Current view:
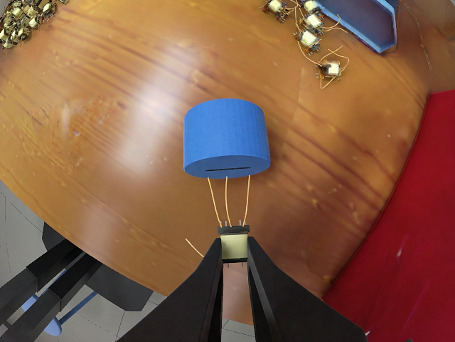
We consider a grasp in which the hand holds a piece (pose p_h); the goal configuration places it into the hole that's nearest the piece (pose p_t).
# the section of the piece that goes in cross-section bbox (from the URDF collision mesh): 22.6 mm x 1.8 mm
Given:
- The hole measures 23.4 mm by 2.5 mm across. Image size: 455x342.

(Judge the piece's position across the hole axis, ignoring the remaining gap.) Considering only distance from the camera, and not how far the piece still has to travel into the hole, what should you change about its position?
Move it farther from the camera

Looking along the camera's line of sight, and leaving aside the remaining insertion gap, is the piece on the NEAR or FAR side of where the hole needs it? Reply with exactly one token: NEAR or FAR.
NEAR
